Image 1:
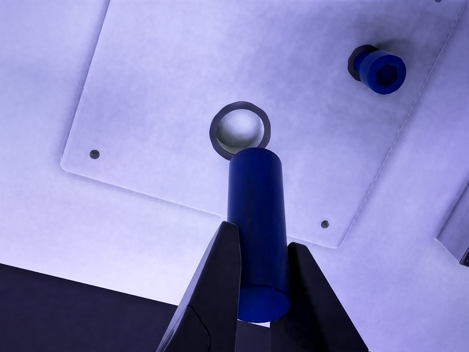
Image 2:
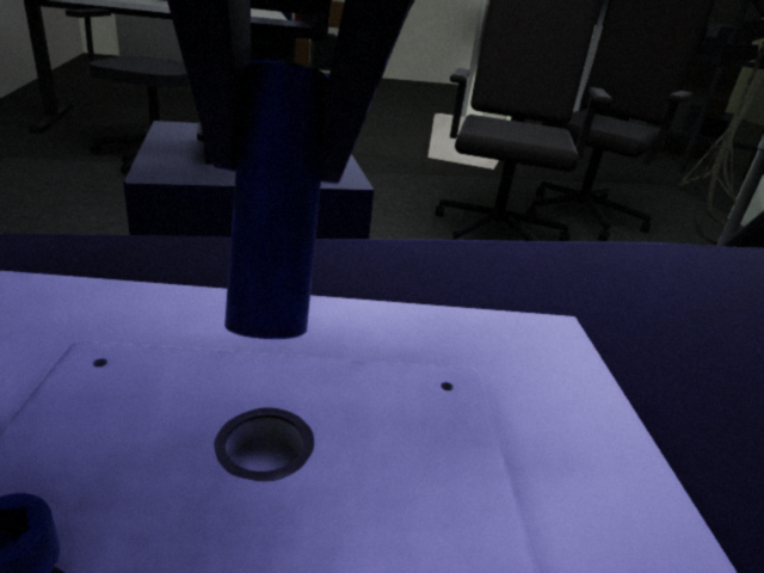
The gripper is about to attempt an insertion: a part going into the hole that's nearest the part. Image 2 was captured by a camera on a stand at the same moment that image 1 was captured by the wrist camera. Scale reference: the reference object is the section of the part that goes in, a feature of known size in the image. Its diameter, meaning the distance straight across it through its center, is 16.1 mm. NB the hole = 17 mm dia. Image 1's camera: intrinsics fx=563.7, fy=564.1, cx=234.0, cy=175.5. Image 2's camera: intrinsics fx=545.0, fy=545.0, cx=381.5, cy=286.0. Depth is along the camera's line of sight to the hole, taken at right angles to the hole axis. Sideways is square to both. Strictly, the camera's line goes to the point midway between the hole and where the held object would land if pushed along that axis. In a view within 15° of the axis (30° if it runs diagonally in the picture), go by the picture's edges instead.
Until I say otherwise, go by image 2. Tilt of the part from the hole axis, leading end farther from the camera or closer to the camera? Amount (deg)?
closer, 21°

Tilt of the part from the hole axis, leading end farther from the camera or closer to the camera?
closer

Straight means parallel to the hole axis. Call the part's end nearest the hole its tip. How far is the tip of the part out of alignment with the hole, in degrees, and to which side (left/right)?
4 degrees, left
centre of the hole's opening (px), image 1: (240, 132)
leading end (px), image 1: (255, 166)
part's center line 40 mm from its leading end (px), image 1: (257, 273)
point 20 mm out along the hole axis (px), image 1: (250, 153)
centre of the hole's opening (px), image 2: (264, 441)
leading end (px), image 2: (266, 330)
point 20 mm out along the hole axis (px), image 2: (265, 370)
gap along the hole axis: 3.0 cm
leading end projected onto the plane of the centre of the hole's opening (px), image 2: (265, 439)
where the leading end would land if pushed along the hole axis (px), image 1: (240, 134)

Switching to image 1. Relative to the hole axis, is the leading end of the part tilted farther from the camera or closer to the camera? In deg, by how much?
closer, 15°

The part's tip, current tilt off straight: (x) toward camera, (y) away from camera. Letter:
x
